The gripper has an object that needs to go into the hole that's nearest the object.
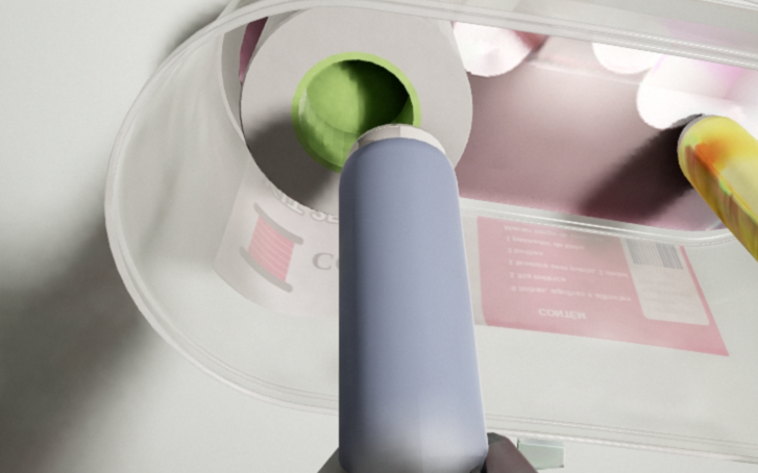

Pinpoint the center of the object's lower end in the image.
(396, 159)
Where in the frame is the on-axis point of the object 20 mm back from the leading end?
(405, 266)
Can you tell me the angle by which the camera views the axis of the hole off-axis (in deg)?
21
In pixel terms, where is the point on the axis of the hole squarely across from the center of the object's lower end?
(353, 177)
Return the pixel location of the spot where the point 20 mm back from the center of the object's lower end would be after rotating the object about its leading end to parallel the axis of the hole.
(400, 223)
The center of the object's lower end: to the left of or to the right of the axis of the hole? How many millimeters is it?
6.4 mm right
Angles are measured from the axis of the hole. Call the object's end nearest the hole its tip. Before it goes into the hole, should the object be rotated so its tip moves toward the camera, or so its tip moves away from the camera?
It should be rotated so its tip moves away from the camera.
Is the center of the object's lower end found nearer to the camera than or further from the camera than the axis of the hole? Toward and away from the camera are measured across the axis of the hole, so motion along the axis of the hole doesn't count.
nearer
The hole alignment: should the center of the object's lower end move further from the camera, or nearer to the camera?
further
